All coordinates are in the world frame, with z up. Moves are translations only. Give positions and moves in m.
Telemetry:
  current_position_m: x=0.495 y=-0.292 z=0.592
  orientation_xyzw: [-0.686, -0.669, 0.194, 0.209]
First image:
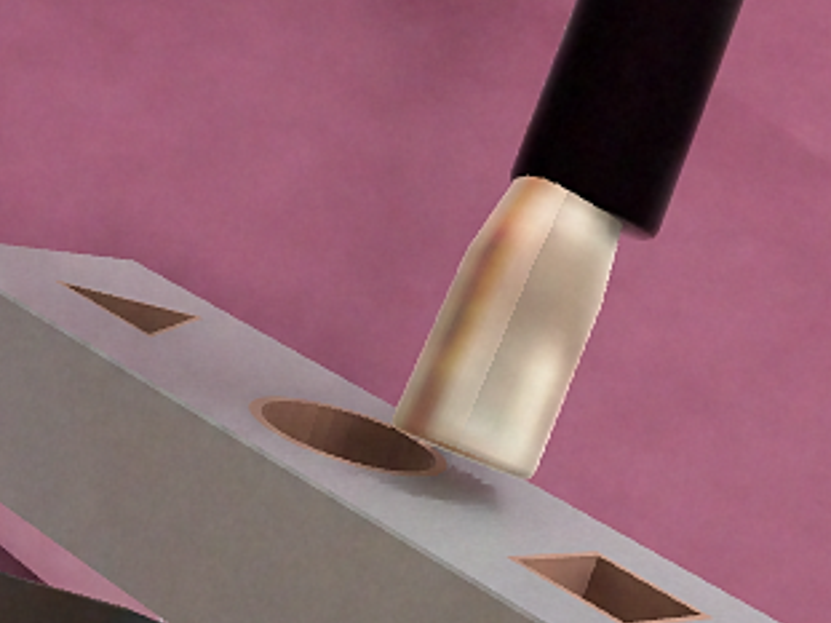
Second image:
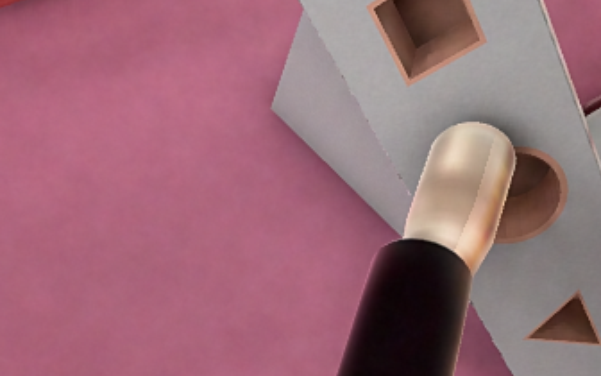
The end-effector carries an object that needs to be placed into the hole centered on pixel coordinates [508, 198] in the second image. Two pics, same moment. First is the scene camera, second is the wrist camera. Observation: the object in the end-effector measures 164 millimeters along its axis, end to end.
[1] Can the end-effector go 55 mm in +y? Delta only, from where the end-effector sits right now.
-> x=0.000 y=0.055 z=0.000
